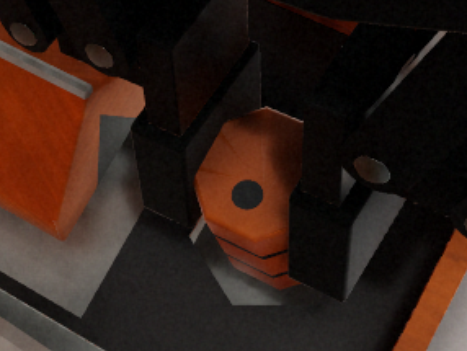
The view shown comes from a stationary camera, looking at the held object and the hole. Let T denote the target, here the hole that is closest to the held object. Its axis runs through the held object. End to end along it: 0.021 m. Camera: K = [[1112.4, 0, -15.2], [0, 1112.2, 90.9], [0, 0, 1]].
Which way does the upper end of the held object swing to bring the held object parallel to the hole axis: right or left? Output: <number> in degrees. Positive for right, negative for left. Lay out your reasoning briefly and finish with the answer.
Leading end at [284, 228]
20 mm back along its center line: [261, 174]
If it were straight, that would be at [285, 186]
The difference has a component of 22.7 px left
At about 9.26 px/mm, that's 22.7 / 9.26 = 2.5 mm
Its upper end leans asin(2.5 / 20) = 7° that way, so its leading end points right
Answer: 7

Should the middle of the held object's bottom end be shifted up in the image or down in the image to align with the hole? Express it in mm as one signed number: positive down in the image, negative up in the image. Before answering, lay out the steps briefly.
Leading end at [284, 228], hole at [270, 234]
Gap along the axis ≈ 1.6 mm
Pushed straight in, it lands at [284, 231]
Its miss has a component of 1.9 px up in the image
Scale that way ≈ 7.66 px/mm
Offset = 1.9 / 7.66 = 0.2 mm
Answer: 0.2

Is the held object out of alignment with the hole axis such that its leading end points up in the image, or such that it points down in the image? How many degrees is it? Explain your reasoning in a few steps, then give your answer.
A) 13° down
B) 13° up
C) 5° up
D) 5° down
Leading end at [284, 228]
20 mm back along its center line: [261, 174]
If it were straight, that would be at [285, 186]
The difference has a component of 13.7 px up in the image
At about 8.69 px/mm, that's 13.7 / 8.69 = 1.6 mm
Its upper end leans asin(1.6 / 20) = 5° that way, so its leading end points down in the image
Answer: D
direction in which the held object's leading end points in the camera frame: [0.36, 0.41, 0.84]
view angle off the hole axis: 13°
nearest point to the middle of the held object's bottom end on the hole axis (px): [270, 231]
